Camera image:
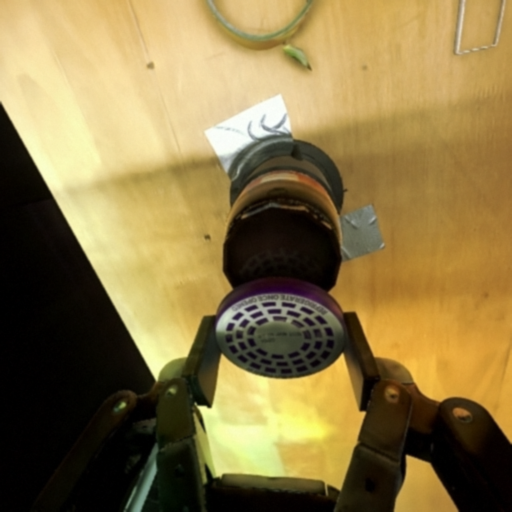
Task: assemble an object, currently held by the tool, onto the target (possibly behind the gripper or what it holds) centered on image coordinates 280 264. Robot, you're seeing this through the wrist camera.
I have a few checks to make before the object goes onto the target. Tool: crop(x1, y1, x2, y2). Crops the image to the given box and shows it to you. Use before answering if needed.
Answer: crop(110, 130, 400, 420)
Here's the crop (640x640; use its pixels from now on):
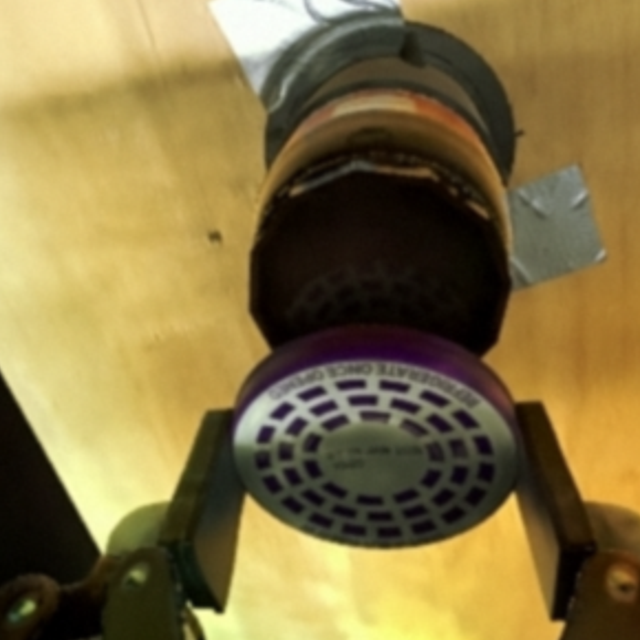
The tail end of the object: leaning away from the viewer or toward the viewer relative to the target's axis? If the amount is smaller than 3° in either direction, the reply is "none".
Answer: away
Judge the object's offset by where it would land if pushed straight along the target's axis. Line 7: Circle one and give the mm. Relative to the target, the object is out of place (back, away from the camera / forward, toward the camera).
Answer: Back, away from the camera, 31 mm
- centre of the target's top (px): (375, 297)
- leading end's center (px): (372, 434)
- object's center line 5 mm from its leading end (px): (372, 451)
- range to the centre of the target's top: 13.2 cm
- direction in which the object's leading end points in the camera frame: [0.09, -0.55, 0.83]
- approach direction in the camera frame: [0.11, -0.44, 0.89]
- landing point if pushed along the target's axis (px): (374, 408)
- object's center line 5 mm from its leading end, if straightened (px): (372, 449)
